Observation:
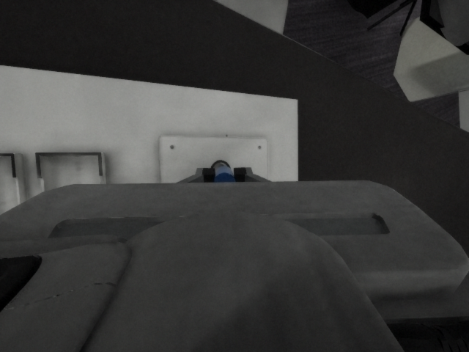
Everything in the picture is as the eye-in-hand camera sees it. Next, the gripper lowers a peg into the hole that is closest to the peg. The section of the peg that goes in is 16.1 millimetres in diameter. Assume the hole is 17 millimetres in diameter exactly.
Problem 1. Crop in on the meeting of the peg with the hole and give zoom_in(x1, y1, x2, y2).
zoom_in(170, 120, 270, 220)
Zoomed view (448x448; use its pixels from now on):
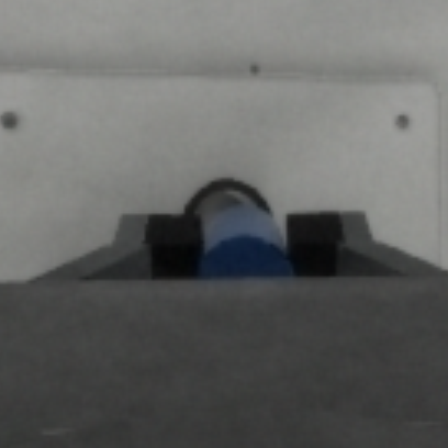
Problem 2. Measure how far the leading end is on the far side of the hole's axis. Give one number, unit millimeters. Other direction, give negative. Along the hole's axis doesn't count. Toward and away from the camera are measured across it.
0.3
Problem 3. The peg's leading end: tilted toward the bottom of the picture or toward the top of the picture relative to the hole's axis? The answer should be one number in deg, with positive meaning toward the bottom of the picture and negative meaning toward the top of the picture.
-8
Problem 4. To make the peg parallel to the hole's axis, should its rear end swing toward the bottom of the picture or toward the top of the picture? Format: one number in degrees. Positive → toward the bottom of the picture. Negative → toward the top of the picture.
-8
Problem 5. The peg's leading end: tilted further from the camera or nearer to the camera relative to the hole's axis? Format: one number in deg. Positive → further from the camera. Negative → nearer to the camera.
21
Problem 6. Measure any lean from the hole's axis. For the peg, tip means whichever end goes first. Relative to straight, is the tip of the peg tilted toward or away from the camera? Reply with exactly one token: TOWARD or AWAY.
AWAY
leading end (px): (243, 242)
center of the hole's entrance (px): (227, 229)
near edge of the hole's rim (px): (190, 224)
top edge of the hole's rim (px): (232, 190)
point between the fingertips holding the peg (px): (244, 246)
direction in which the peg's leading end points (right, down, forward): [-0.05, -0.15, 0.99]
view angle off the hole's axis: 21°
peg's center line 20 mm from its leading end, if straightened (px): (282, 247)
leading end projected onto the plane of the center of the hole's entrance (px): (227, 240)
